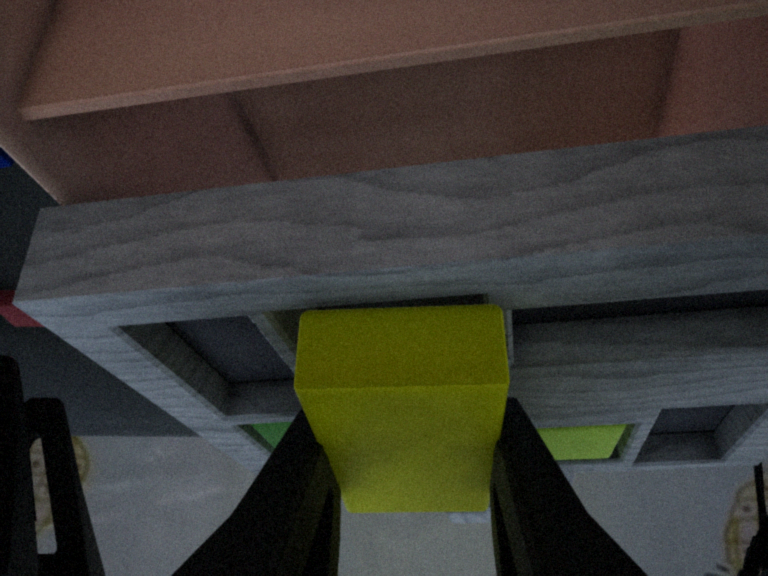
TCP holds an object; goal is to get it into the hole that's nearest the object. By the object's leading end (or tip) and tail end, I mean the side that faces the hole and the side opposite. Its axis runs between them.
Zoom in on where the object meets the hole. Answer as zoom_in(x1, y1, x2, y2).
zoom_in(220, 100, 670, 550)
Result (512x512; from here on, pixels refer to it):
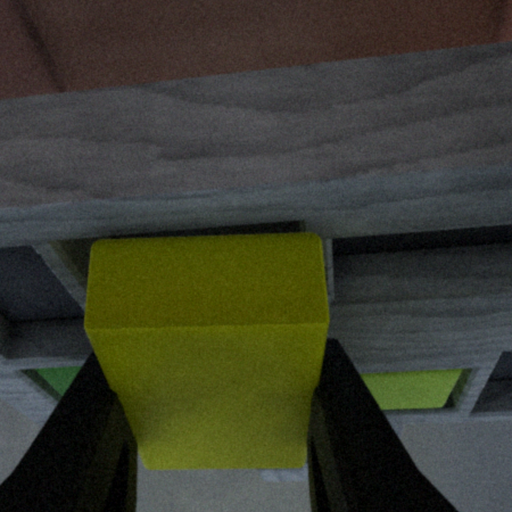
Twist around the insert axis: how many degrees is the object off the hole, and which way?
6°, clockwise
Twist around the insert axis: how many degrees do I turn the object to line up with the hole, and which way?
6°, counterclockwise
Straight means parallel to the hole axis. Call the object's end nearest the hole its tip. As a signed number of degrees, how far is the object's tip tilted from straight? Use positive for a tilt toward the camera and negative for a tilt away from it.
-5°
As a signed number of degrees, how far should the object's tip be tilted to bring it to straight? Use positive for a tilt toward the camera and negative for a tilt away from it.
+5°
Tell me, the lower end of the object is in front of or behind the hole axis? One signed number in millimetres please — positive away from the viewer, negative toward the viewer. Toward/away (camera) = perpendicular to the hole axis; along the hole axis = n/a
-3.0
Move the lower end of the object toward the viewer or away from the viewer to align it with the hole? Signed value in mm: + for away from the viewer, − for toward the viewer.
3.0
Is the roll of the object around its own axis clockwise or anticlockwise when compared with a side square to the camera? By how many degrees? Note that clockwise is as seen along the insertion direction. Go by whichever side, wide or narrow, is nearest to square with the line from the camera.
2° anticlockwise
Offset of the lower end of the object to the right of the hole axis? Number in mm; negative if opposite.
0.7
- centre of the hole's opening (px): [210, 319]
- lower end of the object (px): [215, 332]
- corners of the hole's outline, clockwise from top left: [50, 241], [302, 220], [319, 371], [153, 380]
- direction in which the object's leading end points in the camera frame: [0.01, -0.83, 0.55]
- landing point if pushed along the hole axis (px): [215, 312]
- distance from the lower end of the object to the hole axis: 3.1 mm
